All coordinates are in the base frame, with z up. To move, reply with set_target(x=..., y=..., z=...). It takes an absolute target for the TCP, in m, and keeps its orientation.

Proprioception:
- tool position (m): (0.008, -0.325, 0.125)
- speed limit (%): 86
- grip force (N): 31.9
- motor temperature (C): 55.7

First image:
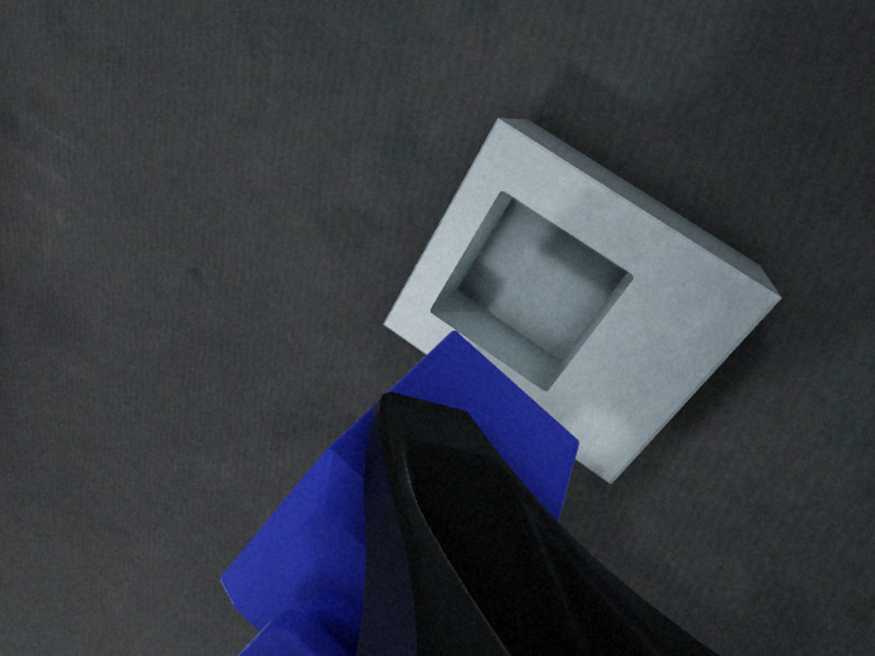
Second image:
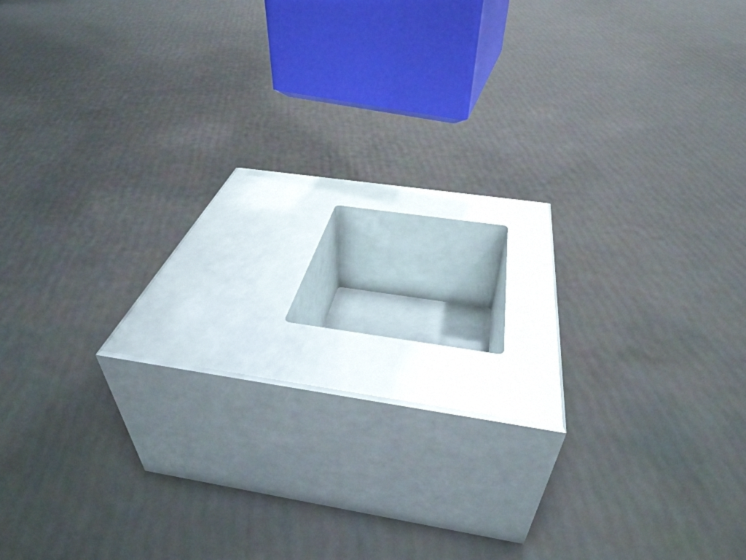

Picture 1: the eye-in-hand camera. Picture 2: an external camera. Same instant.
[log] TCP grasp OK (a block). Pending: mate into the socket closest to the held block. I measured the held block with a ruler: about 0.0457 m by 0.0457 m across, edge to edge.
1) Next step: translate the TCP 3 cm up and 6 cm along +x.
set_target(x=0.068, y=-0.325, z=0.155)
